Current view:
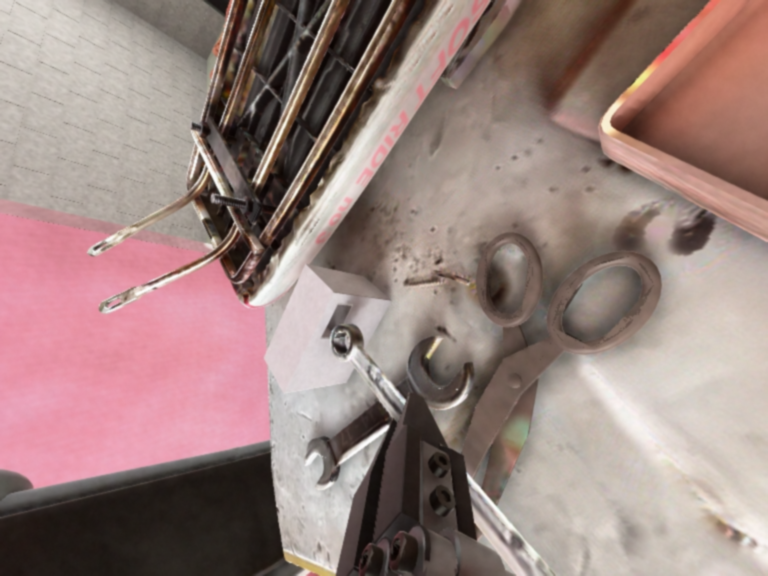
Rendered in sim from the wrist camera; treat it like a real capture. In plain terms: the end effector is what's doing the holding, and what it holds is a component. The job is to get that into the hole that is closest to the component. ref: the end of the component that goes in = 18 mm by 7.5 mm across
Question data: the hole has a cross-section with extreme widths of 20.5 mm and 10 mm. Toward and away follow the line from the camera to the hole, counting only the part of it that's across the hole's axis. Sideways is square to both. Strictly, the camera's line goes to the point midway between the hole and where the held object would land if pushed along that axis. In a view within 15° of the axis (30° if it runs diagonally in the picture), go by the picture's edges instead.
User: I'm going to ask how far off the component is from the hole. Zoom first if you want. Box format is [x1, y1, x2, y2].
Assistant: [270, 260, 430, 420]
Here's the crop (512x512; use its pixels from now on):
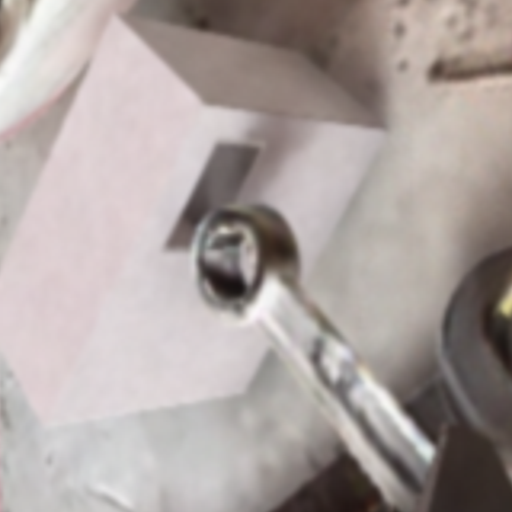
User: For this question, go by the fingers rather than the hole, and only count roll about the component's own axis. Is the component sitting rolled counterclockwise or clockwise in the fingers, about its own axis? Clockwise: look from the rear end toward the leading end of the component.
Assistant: counterclockwise
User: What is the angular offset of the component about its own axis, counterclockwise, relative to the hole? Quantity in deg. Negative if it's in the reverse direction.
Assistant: 6.0
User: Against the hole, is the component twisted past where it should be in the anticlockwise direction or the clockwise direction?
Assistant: anticlockwise
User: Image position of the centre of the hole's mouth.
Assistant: [213, 197]
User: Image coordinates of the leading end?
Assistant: [215, 226]
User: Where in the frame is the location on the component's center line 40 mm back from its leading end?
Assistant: [367, 410]
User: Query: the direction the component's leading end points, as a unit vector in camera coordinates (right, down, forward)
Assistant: [-0.61, -0.54, 0.58]
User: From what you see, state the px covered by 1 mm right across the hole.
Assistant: 6.2
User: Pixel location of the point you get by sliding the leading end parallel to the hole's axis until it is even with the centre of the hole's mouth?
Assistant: [202, 211]
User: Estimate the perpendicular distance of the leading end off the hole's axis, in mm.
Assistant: 3.0 mm
